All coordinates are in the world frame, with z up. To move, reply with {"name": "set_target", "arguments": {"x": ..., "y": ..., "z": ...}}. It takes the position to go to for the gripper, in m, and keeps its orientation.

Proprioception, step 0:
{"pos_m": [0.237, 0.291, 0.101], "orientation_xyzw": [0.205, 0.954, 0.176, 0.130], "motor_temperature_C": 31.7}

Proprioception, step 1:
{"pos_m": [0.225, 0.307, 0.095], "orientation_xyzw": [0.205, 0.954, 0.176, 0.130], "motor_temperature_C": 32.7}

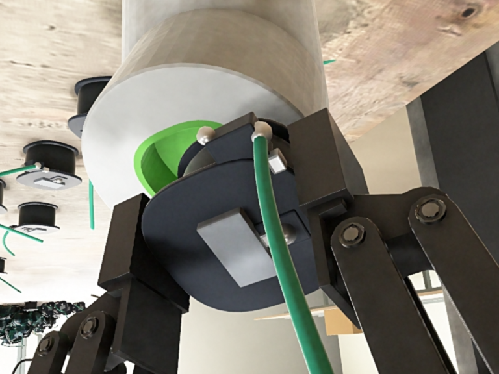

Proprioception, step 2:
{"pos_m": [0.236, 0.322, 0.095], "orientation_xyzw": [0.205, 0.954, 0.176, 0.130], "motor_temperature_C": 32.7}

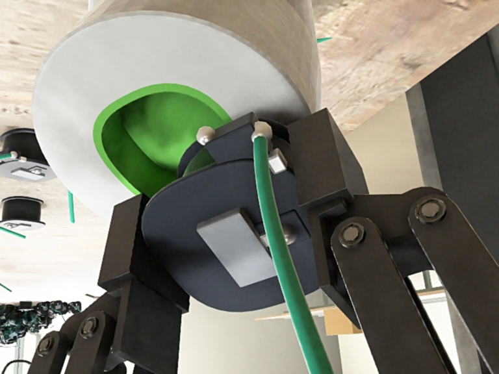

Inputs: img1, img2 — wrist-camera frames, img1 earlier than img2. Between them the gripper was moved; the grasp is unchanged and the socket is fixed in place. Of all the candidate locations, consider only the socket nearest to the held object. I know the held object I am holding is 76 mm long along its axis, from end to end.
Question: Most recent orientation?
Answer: [0.205, 0.954, 0.176, 0.130]

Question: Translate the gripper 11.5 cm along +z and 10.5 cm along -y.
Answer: {"name": "set_target", "arguments": {"x": 0.236, "y": 0.217, "z": 0.210}}
